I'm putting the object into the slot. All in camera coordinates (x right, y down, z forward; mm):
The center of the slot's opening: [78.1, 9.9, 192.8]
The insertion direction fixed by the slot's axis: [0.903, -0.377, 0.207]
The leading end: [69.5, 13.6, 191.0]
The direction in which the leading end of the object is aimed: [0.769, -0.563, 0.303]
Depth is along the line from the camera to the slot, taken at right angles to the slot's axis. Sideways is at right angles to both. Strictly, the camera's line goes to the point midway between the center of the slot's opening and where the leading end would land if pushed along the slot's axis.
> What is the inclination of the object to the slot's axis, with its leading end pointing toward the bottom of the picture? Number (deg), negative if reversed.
-14

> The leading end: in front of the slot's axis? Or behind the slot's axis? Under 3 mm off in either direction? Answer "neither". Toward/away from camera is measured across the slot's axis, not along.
neither

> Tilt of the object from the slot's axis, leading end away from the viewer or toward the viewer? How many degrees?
3° away
